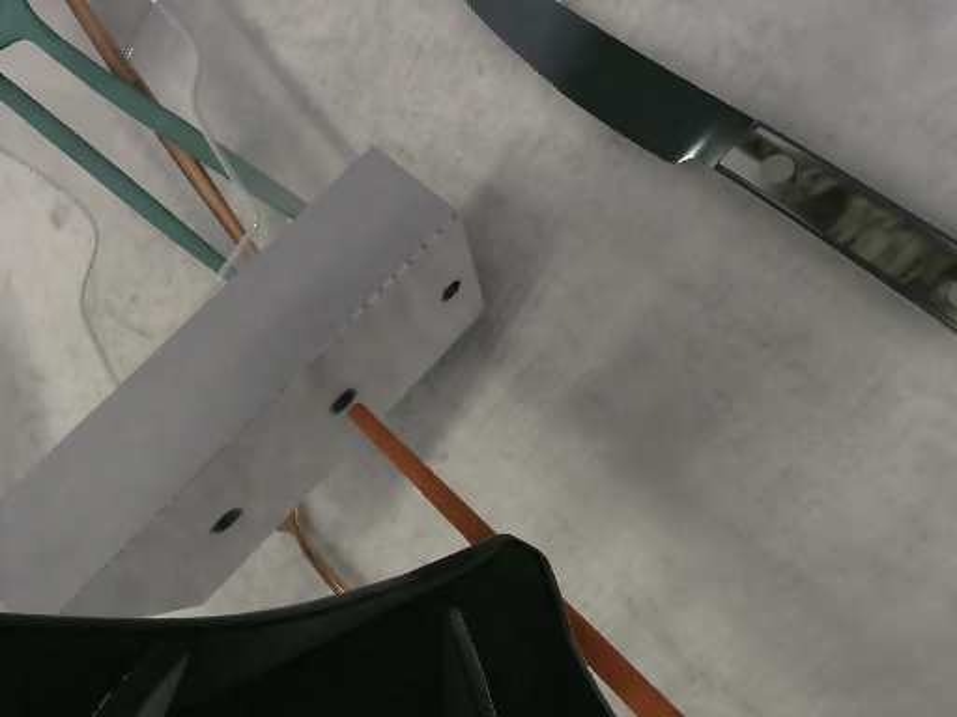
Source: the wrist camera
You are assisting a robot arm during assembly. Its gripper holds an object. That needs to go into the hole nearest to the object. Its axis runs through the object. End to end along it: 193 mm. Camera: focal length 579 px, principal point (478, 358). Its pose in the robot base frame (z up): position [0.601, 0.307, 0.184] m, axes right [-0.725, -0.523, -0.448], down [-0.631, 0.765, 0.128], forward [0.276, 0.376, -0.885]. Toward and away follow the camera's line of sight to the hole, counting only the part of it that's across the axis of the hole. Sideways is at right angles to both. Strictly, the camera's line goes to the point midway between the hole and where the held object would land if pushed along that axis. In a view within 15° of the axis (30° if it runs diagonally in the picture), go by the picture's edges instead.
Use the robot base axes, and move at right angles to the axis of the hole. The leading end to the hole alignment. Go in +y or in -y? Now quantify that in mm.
+y, 2.0 mm

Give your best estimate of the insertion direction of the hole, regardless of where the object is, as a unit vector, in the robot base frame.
[1.00, 0.00, 0.00]

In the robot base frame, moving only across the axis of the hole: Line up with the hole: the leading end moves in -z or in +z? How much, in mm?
-z, 1.7 mm

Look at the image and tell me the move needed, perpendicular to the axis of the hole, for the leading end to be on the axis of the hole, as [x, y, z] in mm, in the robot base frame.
[0.0, 2.0, -1.7]
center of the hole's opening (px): (343, 401)
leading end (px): (353, 408)
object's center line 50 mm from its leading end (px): (496, 551)
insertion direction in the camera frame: [-0.73, -0.63, 0.28]
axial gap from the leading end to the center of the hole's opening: 4.4 mm
